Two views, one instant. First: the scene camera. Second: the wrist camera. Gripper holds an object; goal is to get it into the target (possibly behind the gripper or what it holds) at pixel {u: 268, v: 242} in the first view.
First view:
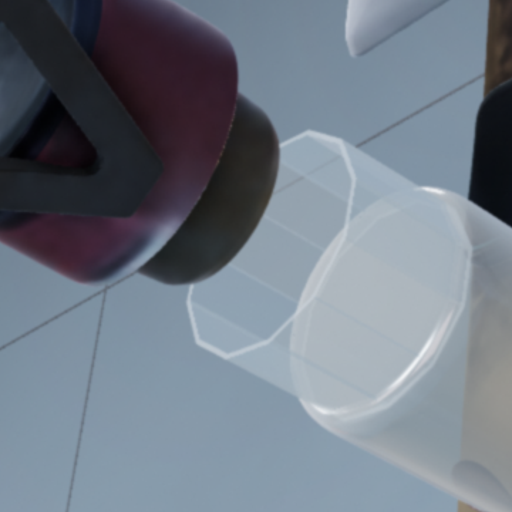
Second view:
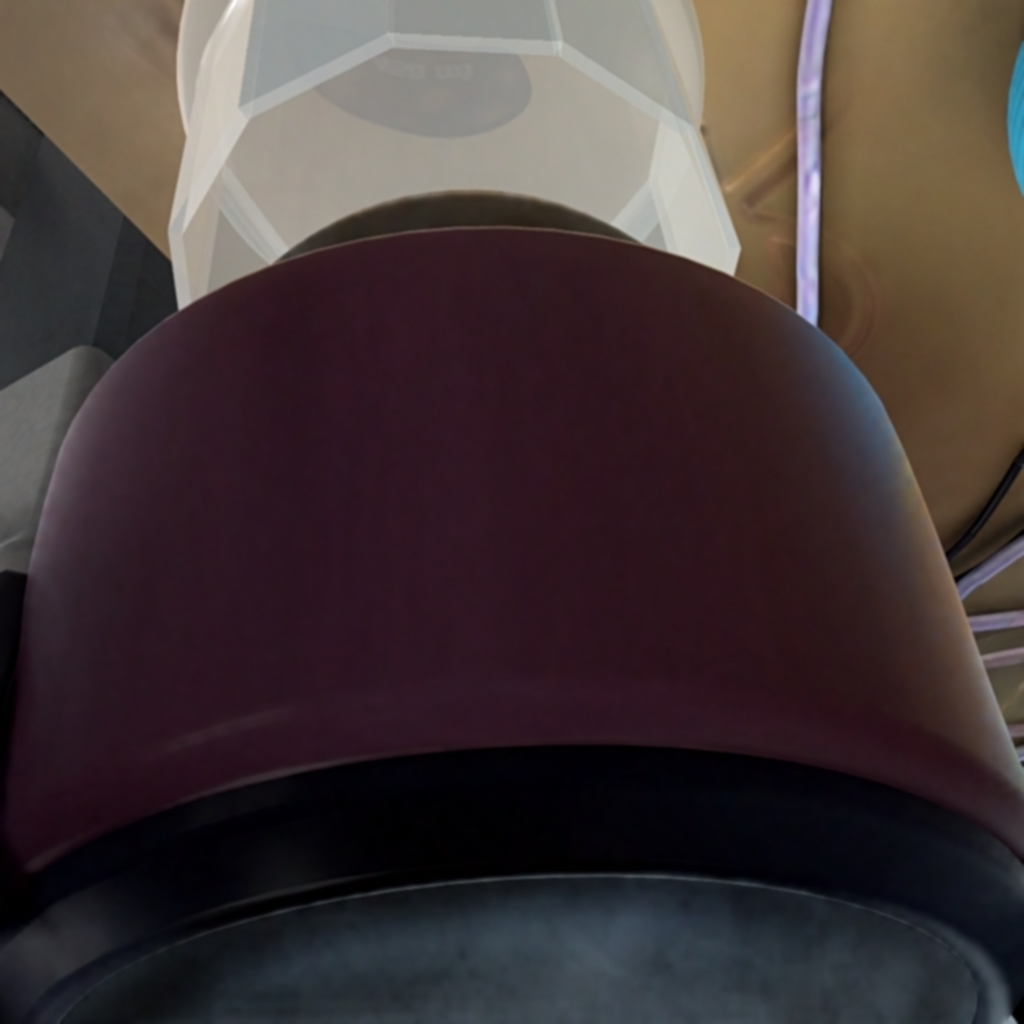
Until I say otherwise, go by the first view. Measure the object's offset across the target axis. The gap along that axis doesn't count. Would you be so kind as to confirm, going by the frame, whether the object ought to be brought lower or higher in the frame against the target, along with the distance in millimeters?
Lower, 3 mm
